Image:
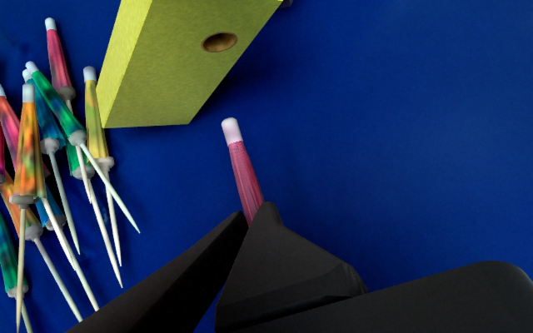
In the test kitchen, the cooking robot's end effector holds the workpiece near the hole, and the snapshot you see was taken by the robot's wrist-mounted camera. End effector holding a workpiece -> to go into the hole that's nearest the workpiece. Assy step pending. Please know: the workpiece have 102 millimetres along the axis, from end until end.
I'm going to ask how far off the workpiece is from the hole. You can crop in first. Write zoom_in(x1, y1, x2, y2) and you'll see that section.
zoom_in(50, 0, 320, 270)
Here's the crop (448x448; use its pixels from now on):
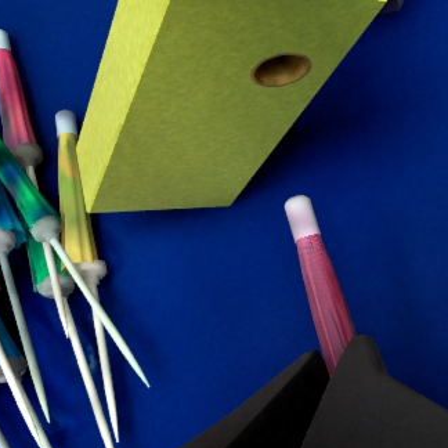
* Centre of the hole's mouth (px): [281, 70]
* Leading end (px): [295, 197]
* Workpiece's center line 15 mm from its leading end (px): [318, 272]
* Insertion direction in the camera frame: [-0.24, -0.94, 0.23]
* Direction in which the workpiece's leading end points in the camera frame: [-0.29, -0.95, 0.14]
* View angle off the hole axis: 60°
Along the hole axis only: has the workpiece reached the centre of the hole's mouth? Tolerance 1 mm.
No
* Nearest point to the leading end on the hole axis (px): [309, 185]
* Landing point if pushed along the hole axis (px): [268, 85]
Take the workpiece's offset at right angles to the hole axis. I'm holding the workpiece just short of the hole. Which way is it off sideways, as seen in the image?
Left.
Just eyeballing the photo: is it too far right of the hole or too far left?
It's too far left.
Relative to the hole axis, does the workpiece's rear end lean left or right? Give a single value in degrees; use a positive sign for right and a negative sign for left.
3
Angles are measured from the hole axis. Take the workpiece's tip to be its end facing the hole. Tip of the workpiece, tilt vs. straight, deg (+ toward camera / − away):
5°
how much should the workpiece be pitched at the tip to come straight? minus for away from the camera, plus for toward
-5°
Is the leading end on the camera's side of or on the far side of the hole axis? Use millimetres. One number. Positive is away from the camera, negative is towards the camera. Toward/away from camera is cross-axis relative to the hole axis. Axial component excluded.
4.4
